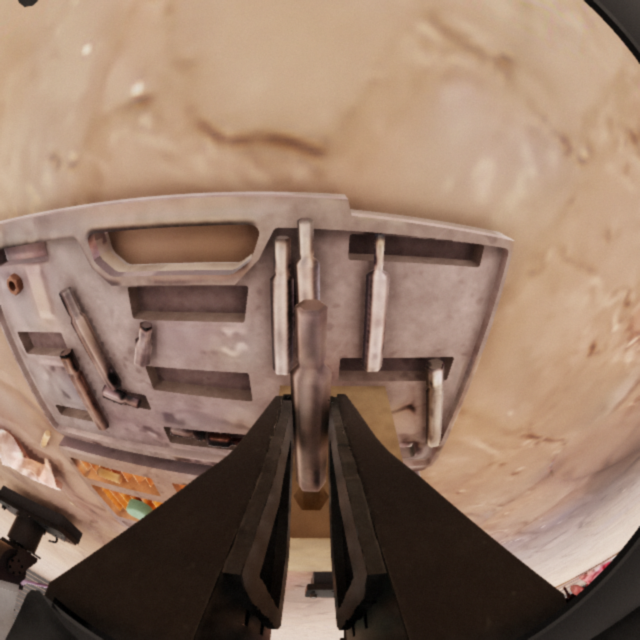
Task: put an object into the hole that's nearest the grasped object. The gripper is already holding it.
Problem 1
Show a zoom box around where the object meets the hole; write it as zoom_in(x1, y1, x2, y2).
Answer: zoom_in(220, 410, 380, 570)
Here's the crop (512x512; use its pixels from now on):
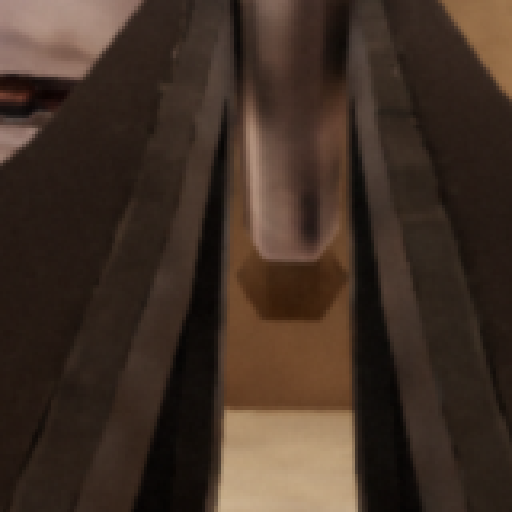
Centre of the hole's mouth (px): [292, 276]
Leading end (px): [291, 230]
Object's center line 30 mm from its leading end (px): [290, 68]
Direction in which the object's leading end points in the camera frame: [-0.02, 0.88, 0.48]
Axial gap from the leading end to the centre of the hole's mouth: 18 mm
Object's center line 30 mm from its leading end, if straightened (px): [291, 74]
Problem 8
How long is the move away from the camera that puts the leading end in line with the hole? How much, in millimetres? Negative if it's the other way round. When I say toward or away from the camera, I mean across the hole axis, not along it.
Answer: 3
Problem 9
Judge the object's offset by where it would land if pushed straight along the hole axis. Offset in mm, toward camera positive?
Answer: 3 mm
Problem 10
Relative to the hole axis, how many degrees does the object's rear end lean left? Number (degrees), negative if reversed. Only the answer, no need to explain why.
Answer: 0
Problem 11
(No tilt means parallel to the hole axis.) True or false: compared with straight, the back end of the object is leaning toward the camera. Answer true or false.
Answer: false
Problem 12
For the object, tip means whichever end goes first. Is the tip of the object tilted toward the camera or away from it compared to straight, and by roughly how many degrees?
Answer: Toward the camera, 2°
